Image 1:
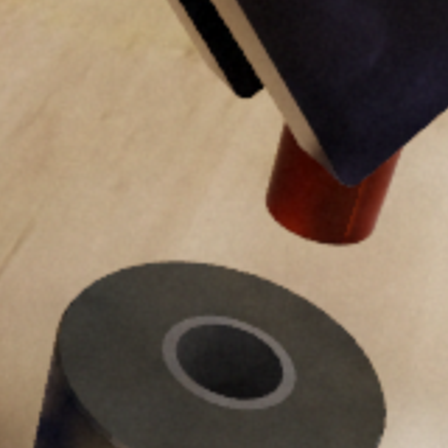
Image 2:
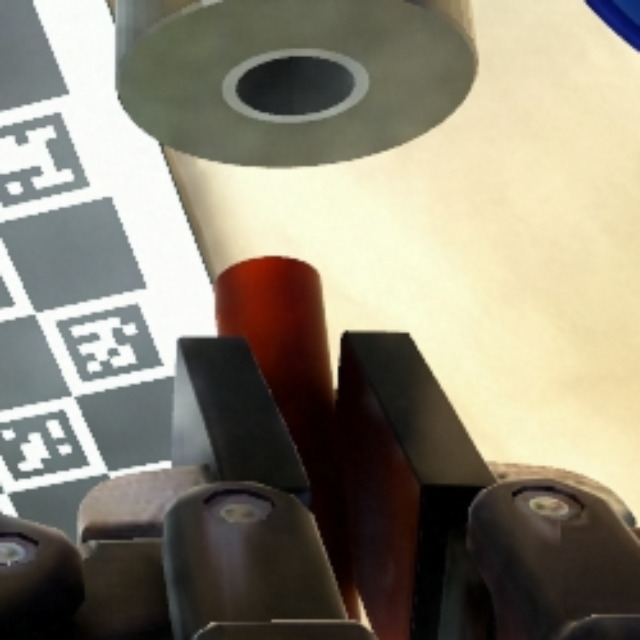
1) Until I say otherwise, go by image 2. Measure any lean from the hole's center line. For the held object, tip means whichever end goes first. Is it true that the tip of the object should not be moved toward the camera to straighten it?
No
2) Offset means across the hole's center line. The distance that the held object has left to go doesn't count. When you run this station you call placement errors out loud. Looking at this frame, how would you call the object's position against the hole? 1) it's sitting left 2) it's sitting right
1
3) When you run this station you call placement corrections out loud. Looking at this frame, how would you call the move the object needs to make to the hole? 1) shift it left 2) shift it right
2
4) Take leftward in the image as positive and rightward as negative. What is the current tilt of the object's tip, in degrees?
2°
